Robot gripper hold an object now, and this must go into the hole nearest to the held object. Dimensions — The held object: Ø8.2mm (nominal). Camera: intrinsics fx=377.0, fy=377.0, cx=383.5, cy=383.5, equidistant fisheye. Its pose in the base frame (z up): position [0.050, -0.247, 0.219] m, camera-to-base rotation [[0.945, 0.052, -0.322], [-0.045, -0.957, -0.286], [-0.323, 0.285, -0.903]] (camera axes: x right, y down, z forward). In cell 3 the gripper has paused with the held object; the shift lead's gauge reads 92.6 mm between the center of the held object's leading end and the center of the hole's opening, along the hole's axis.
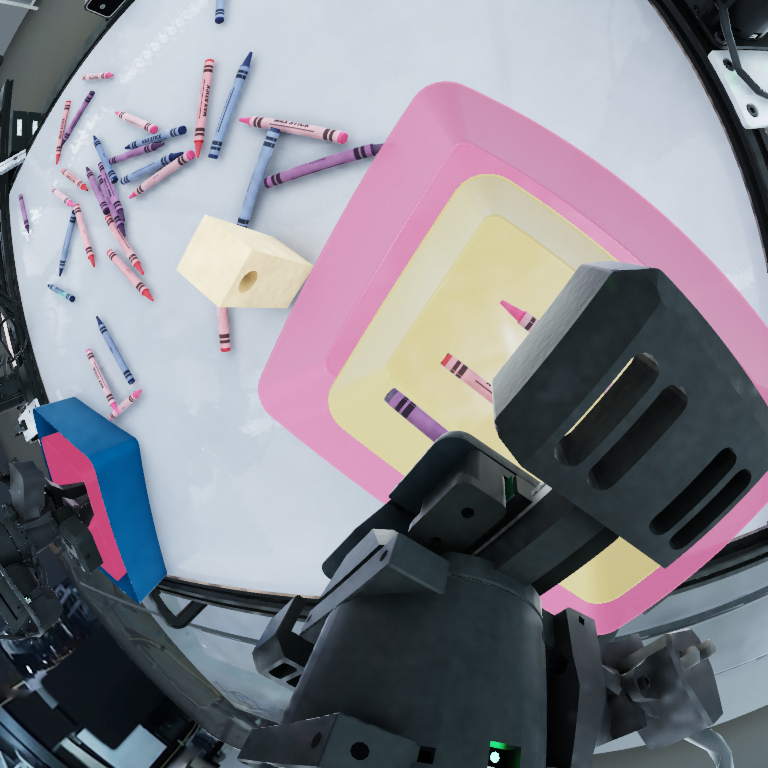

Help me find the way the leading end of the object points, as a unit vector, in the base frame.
[-0.81, 0.59, -0.08]
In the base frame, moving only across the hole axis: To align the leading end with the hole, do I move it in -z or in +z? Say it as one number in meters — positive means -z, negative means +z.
-0.003
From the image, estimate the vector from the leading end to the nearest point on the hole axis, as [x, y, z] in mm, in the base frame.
[0.9, 1.2, 3.1]
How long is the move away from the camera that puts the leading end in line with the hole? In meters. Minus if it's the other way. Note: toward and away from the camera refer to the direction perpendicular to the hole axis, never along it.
-0.003
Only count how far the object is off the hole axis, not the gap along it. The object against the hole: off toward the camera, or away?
away
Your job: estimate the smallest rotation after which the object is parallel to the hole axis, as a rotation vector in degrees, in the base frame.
[3, 3, -1]
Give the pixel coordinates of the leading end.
x=388, y=393
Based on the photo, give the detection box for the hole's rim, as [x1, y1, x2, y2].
[238, 270, 257, 292]
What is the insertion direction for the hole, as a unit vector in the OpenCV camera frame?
[-0.78, -0.62, 0.08]
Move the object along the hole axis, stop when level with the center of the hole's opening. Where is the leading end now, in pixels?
x=250, y=283
